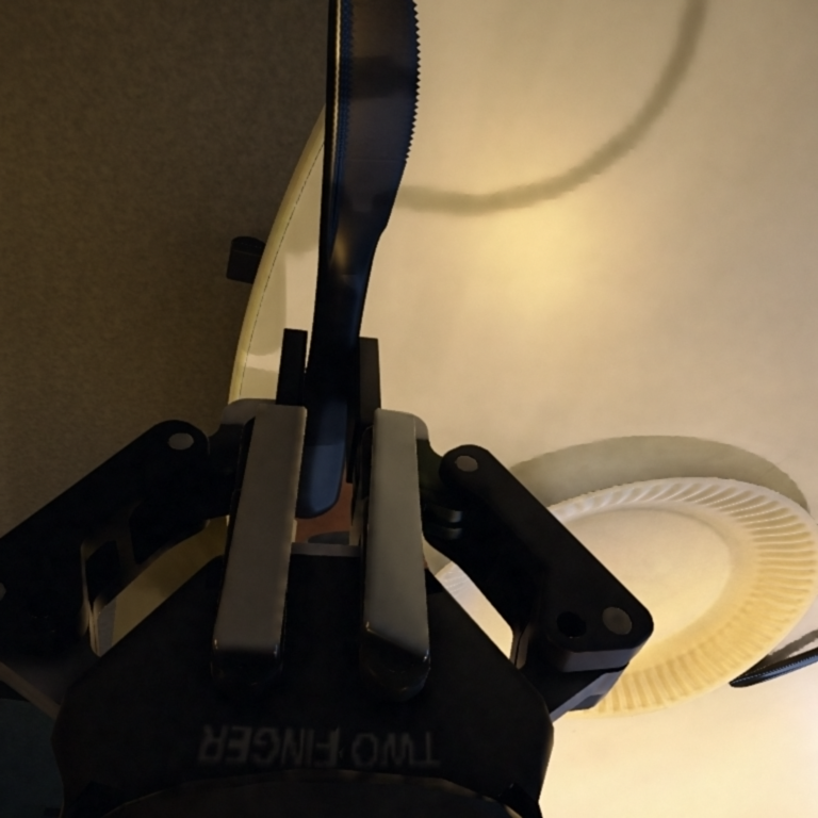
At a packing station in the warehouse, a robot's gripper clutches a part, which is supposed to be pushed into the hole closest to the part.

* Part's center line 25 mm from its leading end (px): (315, 471)
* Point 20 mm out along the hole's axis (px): (345, 503)
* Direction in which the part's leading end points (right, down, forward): [-0.17, 0.69, 0.70]
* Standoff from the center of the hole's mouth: 17.4 mm
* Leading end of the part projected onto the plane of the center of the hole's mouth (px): (303, 547)
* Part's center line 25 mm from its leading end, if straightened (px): (318, 466)

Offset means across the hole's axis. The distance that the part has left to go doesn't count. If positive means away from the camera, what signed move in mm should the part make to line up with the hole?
+6.9 mm

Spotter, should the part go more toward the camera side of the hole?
No

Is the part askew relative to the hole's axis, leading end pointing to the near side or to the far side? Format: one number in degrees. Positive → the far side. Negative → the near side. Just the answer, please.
+5

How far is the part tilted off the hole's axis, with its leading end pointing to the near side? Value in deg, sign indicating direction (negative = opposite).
-5

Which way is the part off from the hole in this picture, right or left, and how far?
Left, 11.8 mm

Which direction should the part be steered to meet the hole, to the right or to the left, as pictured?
It should be steered to the right.
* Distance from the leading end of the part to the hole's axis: 13.7 mm
